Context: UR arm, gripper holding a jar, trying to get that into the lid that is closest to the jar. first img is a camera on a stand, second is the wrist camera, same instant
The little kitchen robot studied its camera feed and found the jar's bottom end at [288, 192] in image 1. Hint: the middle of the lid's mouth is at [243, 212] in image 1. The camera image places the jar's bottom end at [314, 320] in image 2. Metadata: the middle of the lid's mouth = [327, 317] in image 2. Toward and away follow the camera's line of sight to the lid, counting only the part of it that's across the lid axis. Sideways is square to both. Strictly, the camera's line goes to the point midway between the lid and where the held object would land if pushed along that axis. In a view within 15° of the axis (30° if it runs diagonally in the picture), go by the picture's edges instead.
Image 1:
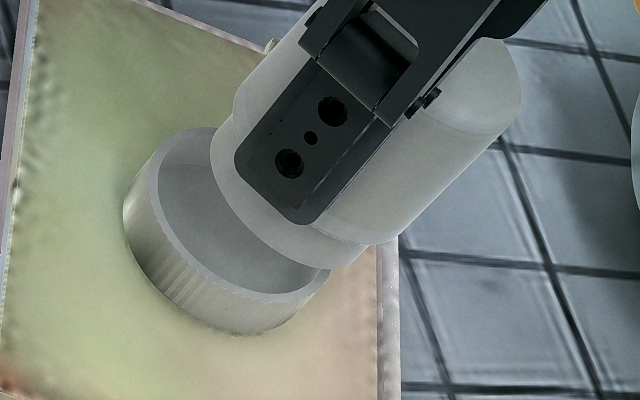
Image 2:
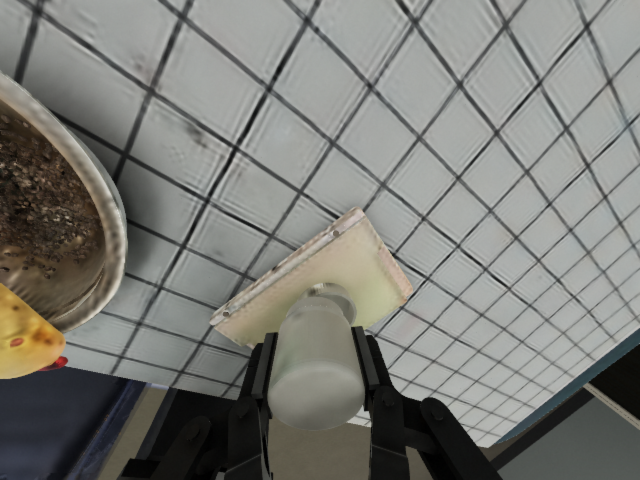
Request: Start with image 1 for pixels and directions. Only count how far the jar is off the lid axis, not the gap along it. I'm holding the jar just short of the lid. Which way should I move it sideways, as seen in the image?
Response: Left.
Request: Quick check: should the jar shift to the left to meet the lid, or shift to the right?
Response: It should shift to the left.
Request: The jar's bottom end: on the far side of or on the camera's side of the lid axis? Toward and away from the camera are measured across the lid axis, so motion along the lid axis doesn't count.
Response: Far side
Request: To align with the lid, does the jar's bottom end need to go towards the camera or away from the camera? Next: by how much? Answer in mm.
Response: Towards, 9.4 mm
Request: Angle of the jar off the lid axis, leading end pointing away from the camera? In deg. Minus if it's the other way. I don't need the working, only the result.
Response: -7.3
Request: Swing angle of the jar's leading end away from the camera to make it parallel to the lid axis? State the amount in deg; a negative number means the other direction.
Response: 7.3
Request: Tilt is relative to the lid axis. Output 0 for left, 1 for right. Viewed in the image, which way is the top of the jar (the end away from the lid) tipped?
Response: 1
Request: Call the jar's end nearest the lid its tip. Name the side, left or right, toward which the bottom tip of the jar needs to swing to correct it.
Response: right
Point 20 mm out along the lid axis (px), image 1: [289, 159]
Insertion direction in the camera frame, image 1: [-0.51, 0.57, 0.64]
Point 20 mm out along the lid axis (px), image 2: [333, 339]
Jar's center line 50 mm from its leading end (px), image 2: [316, 394]
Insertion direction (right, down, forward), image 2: [-0.17, -0.37, 0.91]
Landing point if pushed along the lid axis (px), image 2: [313, 316]
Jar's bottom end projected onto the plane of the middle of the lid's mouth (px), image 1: [277, 205]
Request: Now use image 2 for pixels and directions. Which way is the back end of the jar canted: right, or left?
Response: It's canted left.
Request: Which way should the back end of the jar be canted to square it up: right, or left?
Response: It should be canted right.
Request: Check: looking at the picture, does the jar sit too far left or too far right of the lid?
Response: Too far left
